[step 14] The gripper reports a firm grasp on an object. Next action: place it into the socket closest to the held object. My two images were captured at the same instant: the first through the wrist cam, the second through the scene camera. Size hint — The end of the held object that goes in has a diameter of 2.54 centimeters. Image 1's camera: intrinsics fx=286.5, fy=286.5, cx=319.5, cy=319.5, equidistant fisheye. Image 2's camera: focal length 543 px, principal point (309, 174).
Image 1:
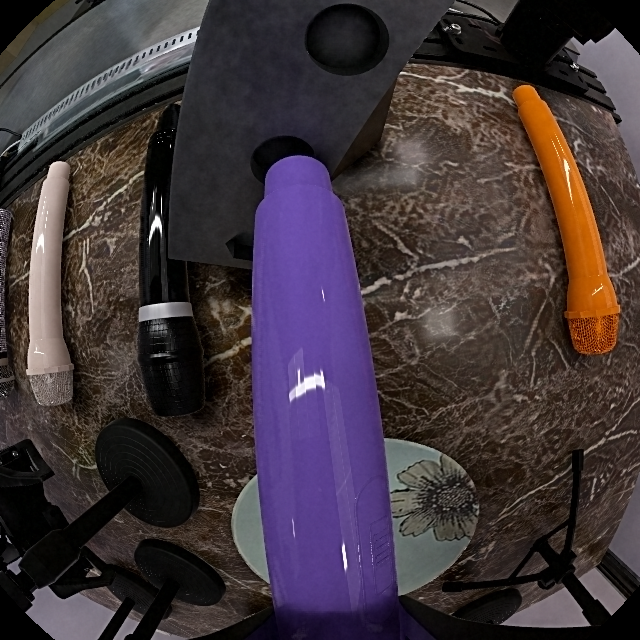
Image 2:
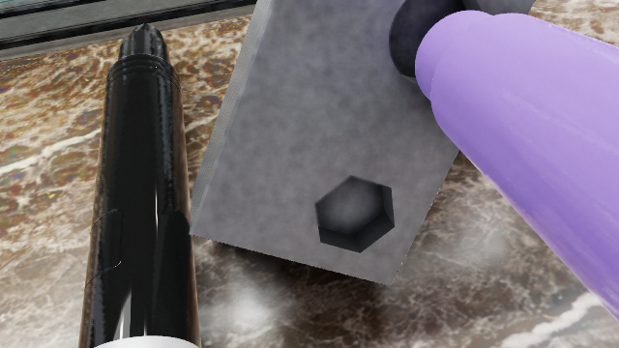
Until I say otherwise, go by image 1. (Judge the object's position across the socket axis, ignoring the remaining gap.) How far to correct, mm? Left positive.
5.1 mm

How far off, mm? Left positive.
-5.1 mm

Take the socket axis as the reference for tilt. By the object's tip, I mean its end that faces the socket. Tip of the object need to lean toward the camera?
No

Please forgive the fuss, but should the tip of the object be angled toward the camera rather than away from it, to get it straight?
No

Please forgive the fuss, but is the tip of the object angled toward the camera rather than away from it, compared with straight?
Yes

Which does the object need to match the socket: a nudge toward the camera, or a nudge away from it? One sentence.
It needs a nudge toward the camera.

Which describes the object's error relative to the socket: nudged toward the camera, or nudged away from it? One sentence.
It's nudged away from the camera.

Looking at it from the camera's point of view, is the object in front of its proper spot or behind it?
behind
